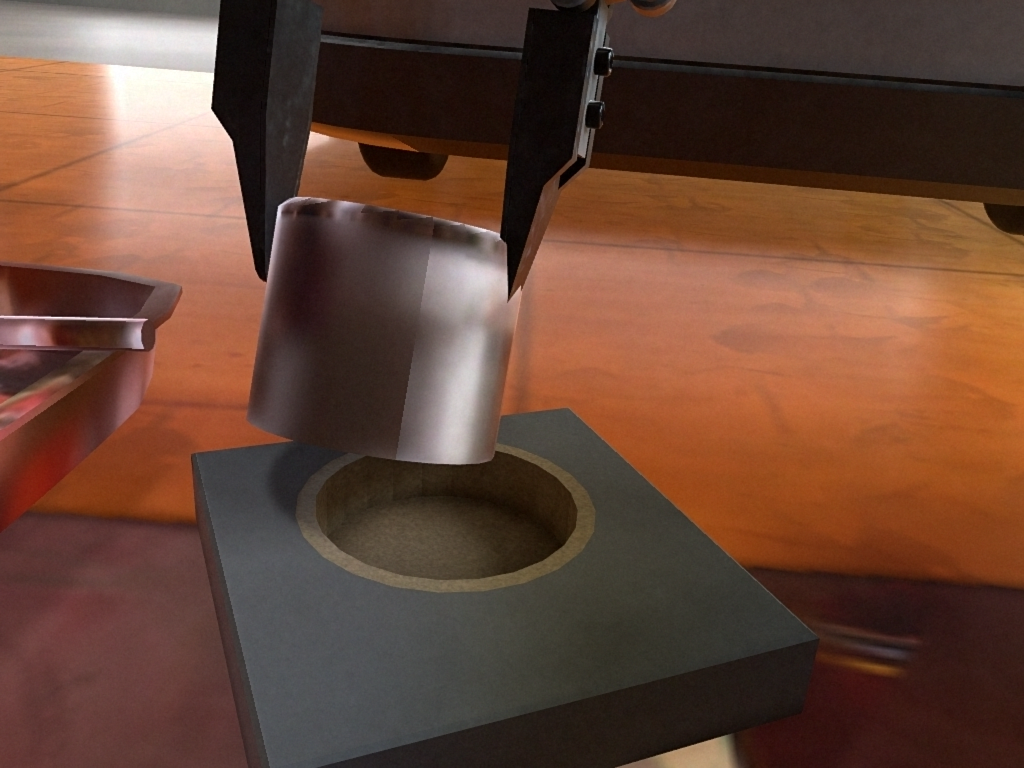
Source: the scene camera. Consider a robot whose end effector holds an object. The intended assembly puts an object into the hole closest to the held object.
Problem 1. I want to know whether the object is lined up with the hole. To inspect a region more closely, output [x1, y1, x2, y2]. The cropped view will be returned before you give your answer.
[40, 148, 660, 768]
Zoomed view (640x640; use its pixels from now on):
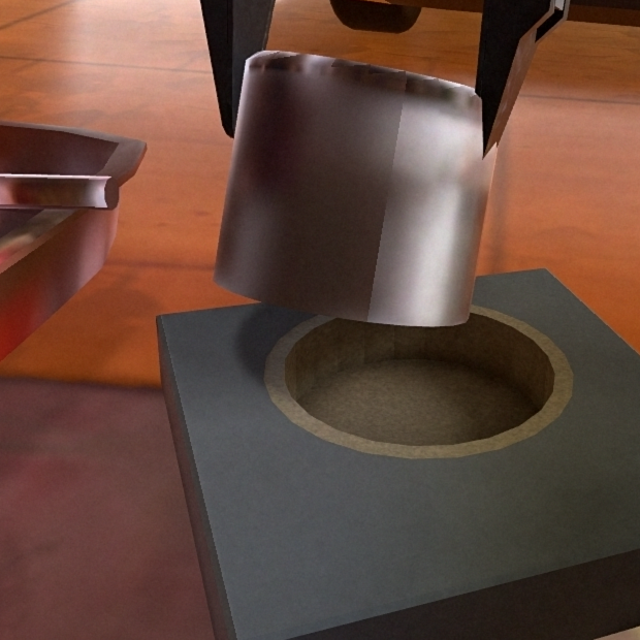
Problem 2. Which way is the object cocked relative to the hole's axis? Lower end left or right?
Left
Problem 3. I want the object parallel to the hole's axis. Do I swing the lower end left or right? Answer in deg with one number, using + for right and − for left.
8
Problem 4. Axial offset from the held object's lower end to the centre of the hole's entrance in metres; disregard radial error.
0.0093 m
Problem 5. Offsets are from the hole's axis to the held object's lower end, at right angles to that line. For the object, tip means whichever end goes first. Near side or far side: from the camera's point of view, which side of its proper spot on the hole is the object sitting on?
Far side
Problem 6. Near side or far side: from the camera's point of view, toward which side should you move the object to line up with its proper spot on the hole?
Near side
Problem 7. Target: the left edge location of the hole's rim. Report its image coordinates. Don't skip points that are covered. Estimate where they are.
(282, 365)
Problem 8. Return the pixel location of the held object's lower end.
(343, 297)
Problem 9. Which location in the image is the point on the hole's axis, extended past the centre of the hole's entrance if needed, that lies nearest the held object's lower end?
(422, 326)
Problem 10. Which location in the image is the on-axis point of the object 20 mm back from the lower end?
(359, 202)
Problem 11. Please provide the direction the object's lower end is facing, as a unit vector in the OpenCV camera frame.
[-0.18, 0.98, 0.07]
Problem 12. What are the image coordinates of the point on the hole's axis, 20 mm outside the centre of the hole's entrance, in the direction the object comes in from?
(424, 277)
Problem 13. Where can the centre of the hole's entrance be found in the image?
(420, 366)
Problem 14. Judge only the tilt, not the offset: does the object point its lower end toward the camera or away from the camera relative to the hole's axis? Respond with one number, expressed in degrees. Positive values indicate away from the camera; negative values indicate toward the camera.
-18
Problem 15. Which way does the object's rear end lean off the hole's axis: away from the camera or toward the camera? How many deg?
Away, 18 deg
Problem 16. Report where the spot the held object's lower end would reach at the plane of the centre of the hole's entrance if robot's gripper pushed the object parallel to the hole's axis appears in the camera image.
(342, 336)
